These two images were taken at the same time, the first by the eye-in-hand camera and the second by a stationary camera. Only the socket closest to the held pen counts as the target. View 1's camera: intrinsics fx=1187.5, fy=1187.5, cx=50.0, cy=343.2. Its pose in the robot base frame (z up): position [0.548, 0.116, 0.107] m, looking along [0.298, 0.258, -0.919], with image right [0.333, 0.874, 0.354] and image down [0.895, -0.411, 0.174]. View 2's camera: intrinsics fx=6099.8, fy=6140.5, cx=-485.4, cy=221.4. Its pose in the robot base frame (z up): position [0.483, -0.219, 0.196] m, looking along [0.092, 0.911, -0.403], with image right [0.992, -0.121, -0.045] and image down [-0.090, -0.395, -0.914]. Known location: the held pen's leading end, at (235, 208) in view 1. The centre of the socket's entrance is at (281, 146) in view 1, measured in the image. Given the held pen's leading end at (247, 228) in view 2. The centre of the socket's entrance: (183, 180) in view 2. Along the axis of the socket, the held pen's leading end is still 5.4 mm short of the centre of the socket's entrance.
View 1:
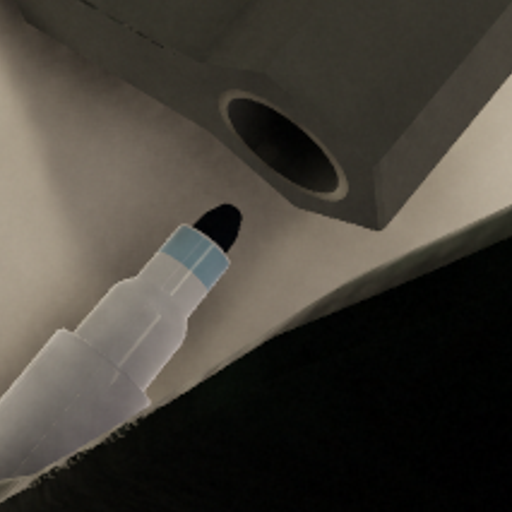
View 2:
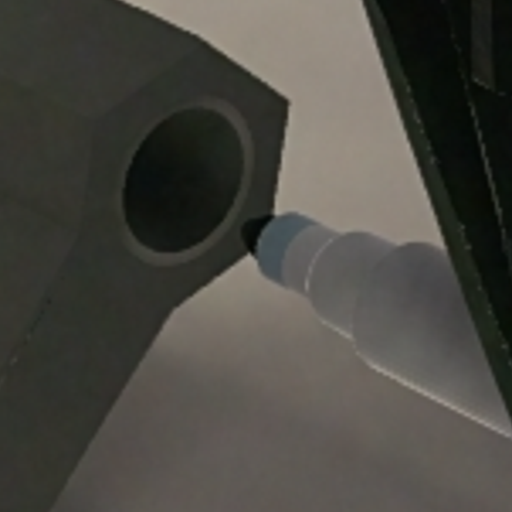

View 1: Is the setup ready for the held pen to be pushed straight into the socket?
No. Shift the held pen 2 mm towards the camera. Then push it straight in.

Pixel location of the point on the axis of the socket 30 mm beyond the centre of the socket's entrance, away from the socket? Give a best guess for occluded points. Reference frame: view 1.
(30, 445)

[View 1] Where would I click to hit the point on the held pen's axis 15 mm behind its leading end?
(114, 354)

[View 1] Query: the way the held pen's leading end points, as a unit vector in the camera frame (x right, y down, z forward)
[0.64, -0.76, 0.10]

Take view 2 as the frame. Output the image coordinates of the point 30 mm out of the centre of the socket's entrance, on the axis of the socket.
(470, 324)

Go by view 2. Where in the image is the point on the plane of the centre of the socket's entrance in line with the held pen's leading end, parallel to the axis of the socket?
(198, 203)

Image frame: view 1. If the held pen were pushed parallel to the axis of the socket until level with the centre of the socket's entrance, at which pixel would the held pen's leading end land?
(277, 157)
